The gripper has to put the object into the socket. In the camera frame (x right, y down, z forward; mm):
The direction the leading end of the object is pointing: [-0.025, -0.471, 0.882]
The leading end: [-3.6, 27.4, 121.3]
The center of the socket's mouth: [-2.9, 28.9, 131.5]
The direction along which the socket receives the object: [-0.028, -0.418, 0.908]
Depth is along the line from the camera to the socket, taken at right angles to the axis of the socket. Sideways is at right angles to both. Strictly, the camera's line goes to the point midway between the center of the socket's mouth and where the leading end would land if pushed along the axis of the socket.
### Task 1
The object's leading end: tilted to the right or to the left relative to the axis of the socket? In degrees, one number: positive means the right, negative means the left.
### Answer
0.1
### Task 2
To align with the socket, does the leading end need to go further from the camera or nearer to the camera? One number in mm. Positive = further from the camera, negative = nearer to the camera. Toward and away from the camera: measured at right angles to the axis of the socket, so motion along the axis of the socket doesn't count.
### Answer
5.6
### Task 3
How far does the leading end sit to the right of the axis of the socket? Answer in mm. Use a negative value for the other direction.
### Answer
-0.9
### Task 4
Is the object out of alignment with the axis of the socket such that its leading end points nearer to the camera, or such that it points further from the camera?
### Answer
Nearer
